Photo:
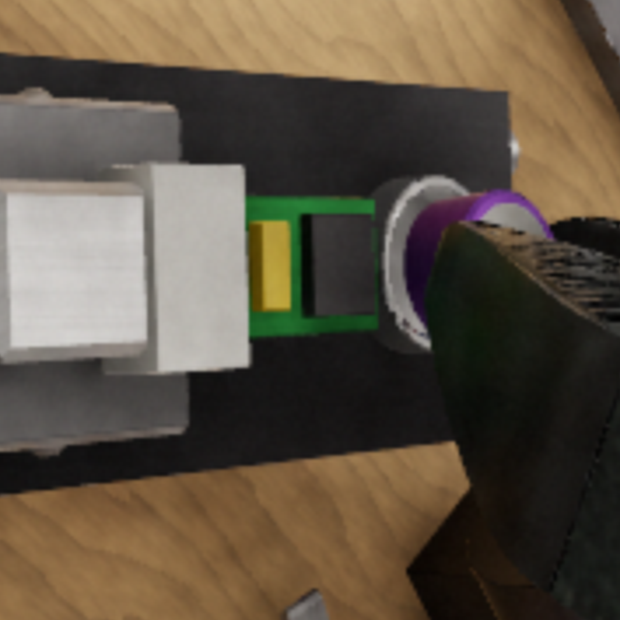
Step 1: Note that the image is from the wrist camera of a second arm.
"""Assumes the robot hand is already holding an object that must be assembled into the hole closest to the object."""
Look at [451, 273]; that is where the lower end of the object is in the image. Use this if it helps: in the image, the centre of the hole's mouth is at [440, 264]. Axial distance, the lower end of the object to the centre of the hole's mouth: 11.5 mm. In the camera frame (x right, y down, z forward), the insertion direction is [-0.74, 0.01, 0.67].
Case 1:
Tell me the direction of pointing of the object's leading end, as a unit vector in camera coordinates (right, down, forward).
[-0.69, 0.09, 0.72]

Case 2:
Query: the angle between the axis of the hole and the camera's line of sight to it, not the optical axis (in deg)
51 degrees

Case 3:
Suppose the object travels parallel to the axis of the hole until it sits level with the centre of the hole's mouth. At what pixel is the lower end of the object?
[379, 275]

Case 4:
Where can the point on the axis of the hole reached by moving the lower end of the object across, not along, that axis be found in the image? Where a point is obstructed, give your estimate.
[511, 261]

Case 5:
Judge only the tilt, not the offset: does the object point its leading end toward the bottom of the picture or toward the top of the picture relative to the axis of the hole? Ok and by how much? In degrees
down, 5 degrees

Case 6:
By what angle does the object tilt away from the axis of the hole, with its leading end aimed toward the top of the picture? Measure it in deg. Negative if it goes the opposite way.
-5

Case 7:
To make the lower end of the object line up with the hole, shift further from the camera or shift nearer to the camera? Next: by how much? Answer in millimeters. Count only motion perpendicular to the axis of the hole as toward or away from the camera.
further, 12 mm

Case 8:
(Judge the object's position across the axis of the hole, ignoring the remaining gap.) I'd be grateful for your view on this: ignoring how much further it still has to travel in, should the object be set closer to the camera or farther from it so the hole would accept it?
farther
